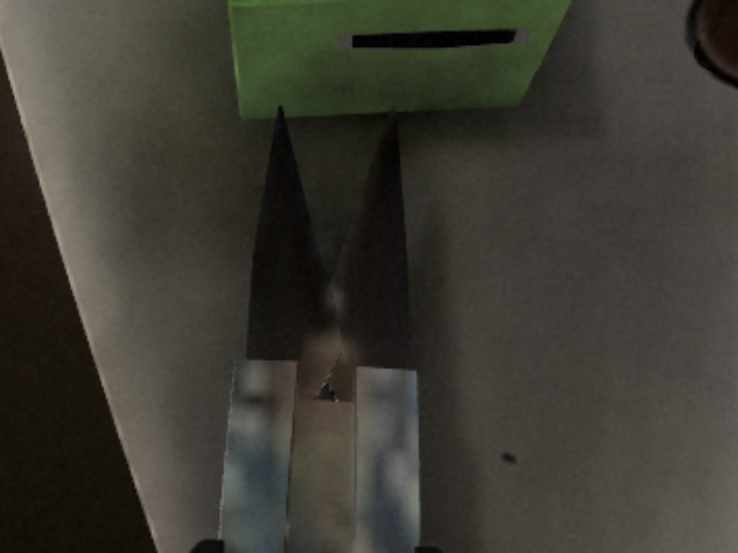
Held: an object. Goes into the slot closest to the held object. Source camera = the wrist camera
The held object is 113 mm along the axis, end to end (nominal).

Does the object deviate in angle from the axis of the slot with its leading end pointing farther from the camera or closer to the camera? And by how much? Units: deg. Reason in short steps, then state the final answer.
If it were straight, the object would be seen about 63° from end-on
It's seen about 56° from end-on
Its back end leans 63 - 56 = 7° closer to the camera, so its leading end points farther from the camera
=> Farther, 7°

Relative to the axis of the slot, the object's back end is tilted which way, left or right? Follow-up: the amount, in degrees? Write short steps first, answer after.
Leading end at (337, 104)
50 mm back along its center line: (326, 440)
If it were straight, that would be at (363, 448)
The difference has a component of 32.2 px left
At about 7.55 px/mm, that's 32.2 / 7.55 = 4.3 mm
Its back end leans asin(4.3 / 50) = 5° that way, so its leading end points right
=> Left, 5°
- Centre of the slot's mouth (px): (433, 40)
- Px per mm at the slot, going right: 7.0
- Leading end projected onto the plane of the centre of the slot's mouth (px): (333, 47)
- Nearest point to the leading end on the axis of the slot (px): (438, 97)
